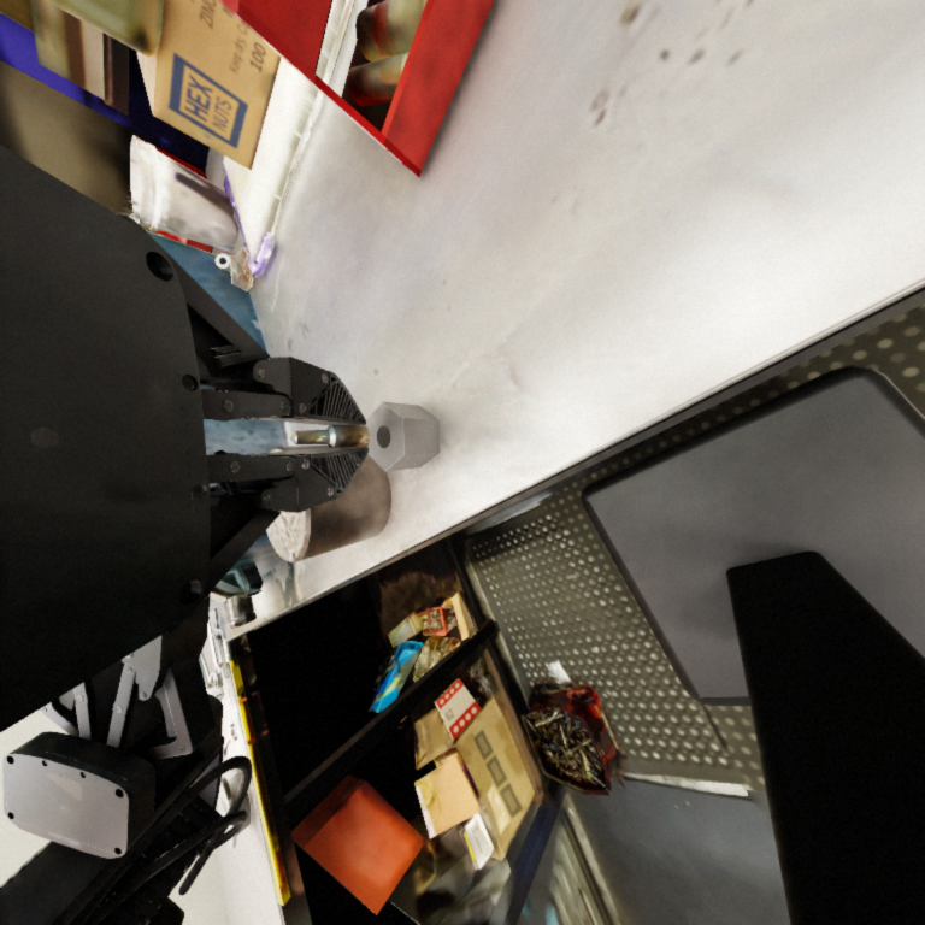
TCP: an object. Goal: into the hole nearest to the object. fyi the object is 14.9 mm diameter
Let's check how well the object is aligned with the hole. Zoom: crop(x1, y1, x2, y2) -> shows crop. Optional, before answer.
crop(270, 390, 420, 540)
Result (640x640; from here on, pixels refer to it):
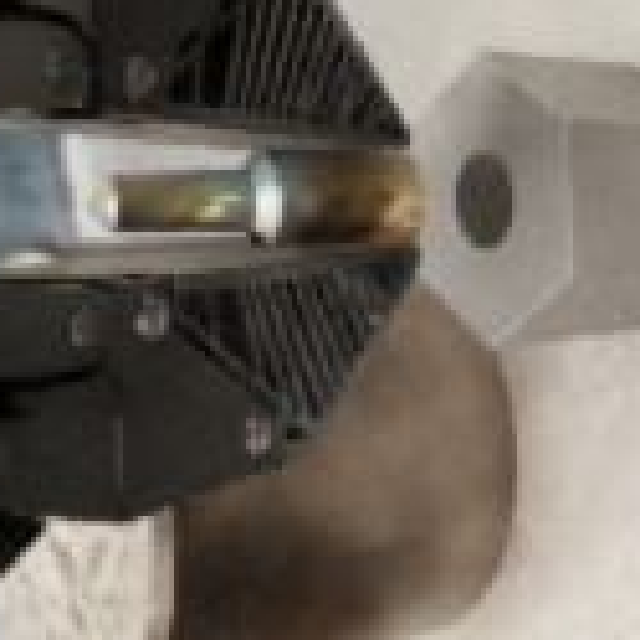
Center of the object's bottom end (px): (402, 197)
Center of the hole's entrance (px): (483, 200)
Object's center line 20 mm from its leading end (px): (272, 200)
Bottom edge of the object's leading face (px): (405, 245)
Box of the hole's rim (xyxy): [454, 151, 514, 248]
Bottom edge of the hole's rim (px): (485, 249)
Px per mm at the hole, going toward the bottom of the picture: 6.2
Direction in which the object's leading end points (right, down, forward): [0.73, -0.08, 0.68]
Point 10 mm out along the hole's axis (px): (430, 201)
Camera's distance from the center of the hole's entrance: 21.5 cm
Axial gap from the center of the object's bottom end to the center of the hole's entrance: 13 mm
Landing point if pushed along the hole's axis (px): (470, 196)

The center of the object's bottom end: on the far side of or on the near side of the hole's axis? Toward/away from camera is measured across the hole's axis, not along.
Far side

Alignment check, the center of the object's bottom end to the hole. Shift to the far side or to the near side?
Near side

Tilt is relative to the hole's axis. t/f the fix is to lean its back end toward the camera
true
